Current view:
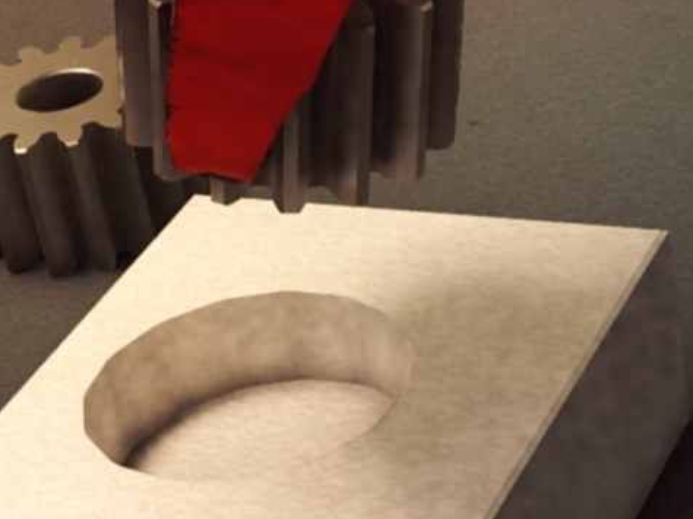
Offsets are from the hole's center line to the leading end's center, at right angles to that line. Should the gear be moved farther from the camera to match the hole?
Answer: Yes
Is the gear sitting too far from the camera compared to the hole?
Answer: No
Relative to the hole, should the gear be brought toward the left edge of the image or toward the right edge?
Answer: It should be brought toward the left edge.
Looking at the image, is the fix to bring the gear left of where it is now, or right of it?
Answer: The fix is to bring it left.
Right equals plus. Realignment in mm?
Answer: -12.9 mm
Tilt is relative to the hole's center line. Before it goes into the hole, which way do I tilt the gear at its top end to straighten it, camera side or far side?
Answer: Far side
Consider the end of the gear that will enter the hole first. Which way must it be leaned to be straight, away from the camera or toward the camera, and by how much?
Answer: Toward the camera, 10°
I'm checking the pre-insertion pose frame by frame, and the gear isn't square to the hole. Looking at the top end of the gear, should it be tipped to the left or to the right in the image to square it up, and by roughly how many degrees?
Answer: To the left, about 10°
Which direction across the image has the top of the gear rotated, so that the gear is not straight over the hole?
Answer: Right
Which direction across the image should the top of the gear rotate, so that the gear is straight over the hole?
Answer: Left
